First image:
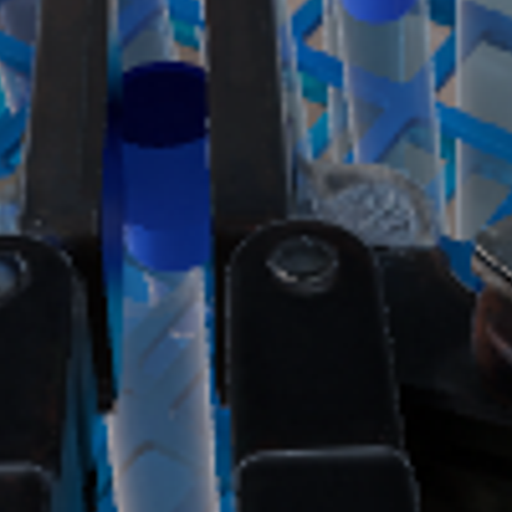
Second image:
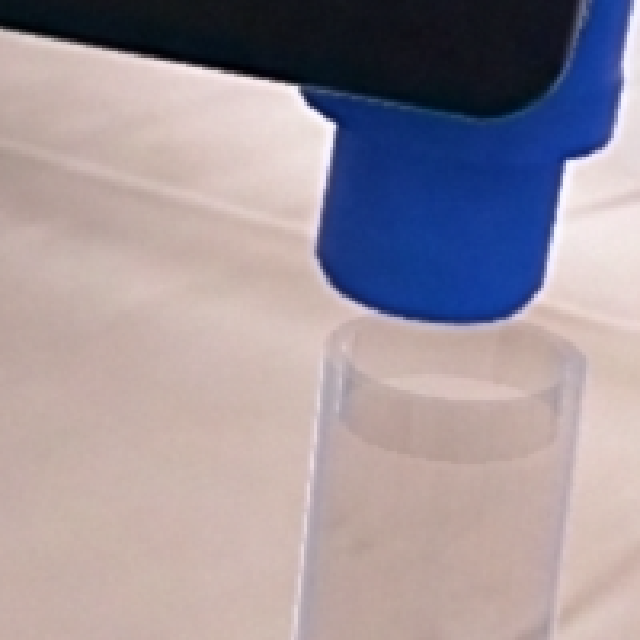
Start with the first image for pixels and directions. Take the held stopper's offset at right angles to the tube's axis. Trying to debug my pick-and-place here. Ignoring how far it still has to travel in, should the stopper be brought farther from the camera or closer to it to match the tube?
Farther
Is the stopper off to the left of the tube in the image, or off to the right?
It's off to the right.
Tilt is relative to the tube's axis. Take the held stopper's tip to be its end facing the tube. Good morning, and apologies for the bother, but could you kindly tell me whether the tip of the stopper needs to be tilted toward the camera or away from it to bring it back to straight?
Away
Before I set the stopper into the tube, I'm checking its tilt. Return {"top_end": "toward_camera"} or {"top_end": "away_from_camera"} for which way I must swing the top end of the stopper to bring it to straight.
{"top_end": "toward_camera"}
